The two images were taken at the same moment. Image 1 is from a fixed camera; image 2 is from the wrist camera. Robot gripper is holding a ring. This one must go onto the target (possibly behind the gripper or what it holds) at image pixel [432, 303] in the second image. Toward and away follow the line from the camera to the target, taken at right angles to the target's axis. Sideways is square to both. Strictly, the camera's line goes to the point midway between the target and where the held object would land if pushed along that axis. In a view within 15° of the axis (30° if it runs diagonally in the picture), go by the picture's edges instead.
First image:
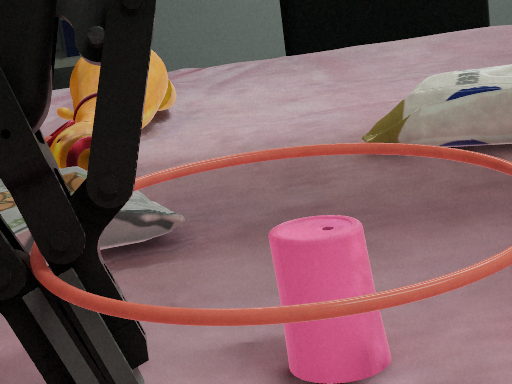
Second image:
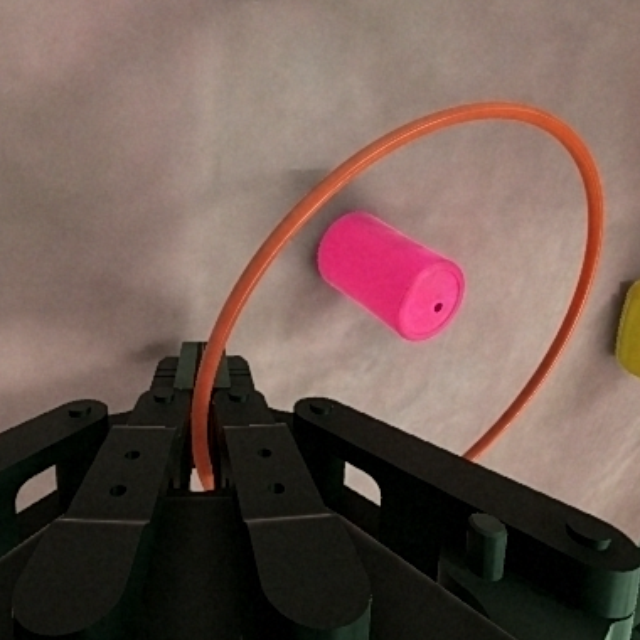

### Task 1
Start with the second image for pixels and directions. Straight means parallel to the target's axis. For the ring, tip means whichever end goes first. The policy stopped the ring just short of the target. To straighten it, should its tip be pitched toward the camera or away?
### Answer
Its tip should be pitched away from the camera.
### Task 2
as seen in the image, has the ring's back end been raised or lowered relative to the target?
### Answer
it's been lowered.
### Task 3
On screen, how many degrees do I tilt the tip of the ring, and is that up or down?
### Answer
3°, down
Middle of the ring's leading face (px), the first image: (291, 222)
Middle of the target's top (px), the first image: (315, 227)
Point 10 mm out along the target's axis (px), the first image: (311, 194)
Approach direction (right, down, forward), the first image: [0.12, 0.97, 0.23]
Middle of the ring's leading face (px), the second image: (417, 354)
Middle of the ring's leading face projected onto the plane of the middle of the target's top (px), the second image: (402, 343)
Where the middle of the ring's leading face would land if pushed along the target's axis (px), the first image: (294, 243)
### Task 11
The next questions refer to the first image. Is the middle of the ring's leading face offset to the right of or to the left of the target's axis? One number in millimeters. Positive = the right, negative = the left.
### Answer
-6.5
